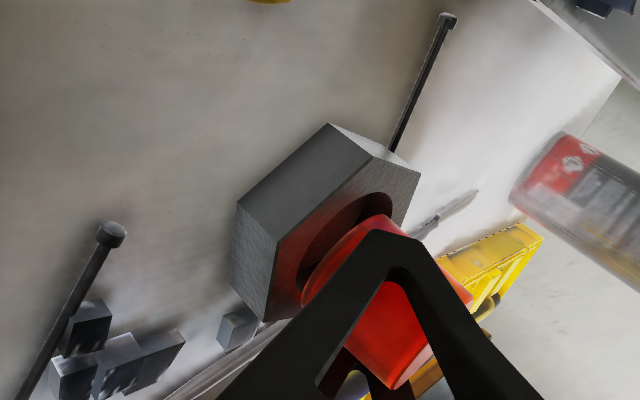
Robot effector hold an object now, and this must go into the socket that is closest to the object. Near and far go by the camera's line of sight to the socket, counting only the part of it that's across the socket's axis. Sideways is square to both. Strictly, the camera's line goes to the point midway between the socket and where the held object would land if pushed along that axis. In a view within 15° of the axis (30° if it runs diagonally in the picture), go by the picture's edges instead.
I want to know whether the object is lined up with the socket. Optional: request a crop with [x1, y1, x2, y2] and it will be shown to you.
[200, 110, 460, 370]
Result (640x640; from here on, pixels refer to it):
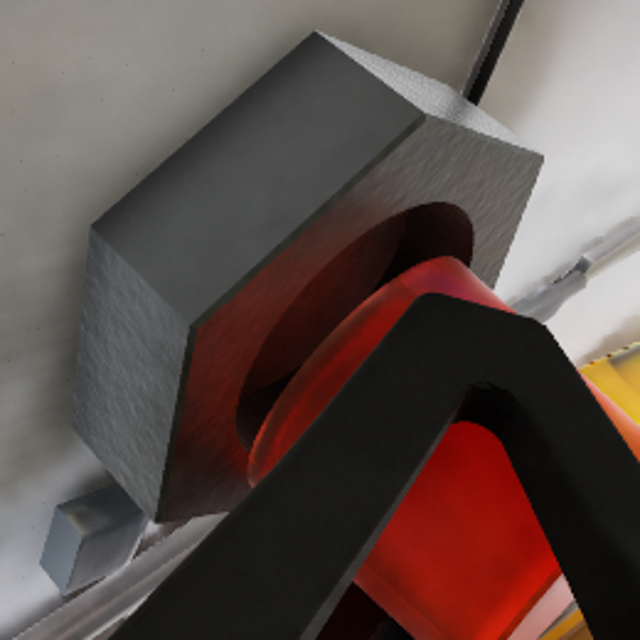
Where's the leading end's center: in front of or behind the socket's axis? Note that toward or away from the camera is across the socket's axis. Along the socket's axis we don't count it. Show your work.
Leading end at (360, 377), socket at (361, 334)
Gap along the axis ≈ 1.9 mm
Pushed straight in, it lands at (350, 367)
Its miss has a component of 13.7 px away from the viewer
Scale that way ≈ 3.4 px/mm
Offset = 13.7 / 3.4 = 4.0 mm
Final answer: Behind
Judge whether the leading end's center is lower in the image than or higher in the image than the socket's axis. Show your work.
Leading end at (360, 377), socket at (361, 334)
Gap along the axis ≈ 1.9 mm
Pushed straight in, it lands at (350, 367)
Its miss has a component of 31.2 px toward the bottom of the picture
Scale that way ≈ 8.48 px/mm
Offset = 31.2 / 8.48 = 3.7 mm
Final answer: Lower
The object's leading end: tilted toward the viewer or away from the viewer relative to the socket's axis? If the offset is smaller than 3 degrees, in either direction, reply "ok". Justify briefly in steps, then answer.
If it were straight, the object would be seen about 67° from end-on
It's seen about 73° from end-on
Its rear end leans 73 - 67 = 6° away from the viewer, so its leading end points toward the viewer
Final answer: Toward
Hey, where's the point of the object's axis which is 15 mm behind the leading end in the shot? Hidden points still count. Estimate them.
(453, 463)
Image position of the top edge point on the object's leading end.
(462, 264)
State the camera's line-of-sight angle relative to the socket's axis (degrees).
66
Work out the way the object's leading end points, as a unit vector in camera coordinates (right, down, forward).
[-0.68, -0.60, 0.41]
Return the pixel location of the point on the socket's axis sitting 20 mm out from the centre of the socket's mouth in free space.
(486, 448)
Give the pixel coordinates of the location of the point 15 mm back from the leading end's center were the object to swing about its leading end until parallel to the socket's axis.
(451, 461)
